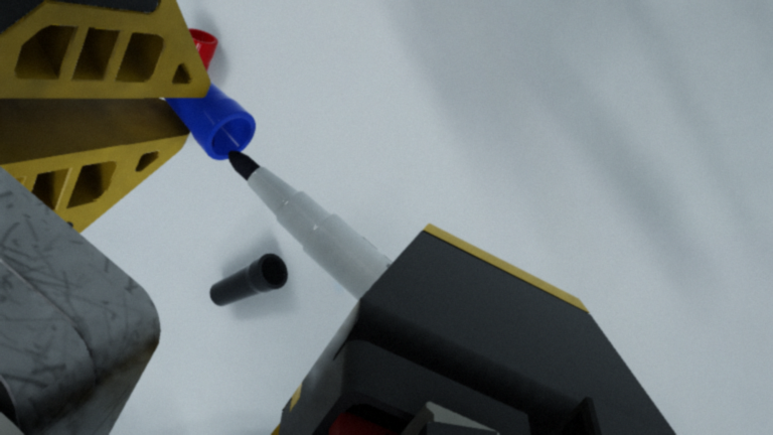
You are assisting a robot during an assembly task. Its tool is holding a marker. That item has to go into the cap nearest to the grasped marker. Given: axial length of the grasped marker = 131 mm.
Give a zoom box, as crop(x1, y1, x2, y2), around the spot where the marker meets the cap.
crop(170, 60, 330, 220)
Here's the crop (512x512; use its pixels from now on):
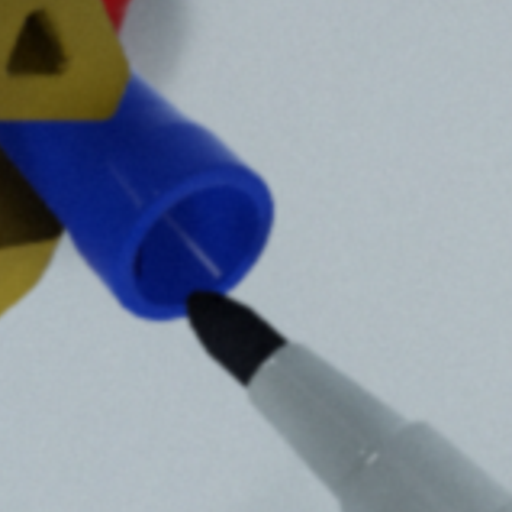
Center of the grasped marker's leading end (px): (190, 296)
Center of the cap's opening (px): (197, 247)
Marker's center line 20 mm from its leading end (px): (386, 471)
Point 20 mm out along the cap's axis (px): (355, 414)
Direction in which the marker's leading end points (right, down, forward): [-0.74, -0.64, 0.21]
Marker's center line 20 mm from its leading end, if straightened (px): (349, 467)
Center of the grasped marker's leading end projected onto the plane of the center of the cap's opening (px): (169, 273)

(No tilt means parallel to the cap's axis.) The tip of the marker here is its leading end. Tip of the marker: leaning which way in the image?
Left

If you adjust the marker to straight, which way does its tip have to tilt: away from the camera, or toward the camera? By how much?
Away from the camera, 14 degrees

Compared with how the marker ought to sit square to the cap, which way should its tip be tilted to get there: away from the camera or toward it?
Away from the camera
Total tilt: 15 deg
